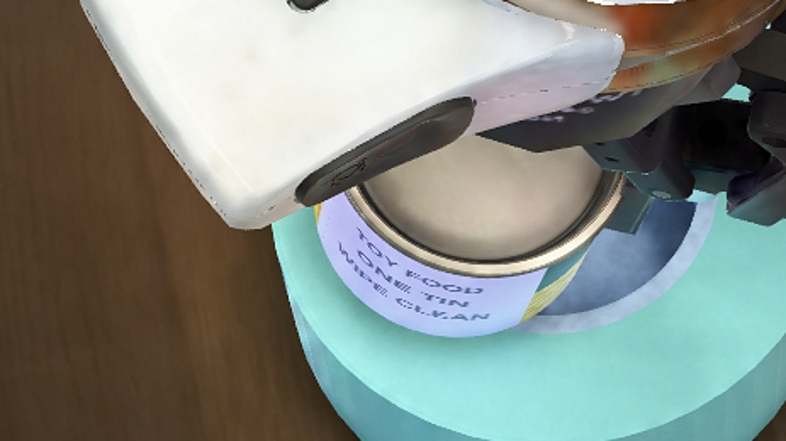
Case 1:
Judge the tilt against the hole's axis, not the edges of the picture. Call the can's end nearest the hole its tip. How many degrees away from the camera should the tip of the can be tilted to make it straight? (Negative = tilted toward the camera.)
-9°
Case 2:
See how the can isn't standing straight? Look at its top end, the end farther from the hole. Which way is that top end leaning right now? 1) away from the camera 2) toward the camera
2
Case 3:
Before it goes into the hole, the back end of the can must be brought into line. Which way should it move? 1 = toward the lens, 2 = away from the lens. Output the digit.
2
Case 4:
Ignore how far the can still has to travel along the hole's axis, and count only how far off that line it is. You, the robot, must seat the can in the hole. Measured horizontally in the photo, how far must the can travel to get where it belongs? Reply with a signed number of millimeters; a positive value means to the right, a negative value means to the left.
+22 mm
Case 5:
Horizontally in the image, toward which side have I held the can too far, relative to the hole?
The left.
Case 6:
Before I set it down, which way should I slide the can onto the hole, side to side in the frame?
Right
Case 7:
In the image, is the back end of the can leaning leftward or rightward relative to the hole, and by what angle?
Rightward, 9°
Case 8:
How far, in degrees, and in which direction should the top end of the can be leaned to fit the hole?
9° to the left
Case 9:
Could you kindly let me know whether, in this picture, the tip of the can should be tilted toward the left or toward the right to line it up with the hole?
The tip should be tilted toward the right.
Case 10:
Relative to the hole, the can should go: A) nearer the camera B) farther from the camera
B
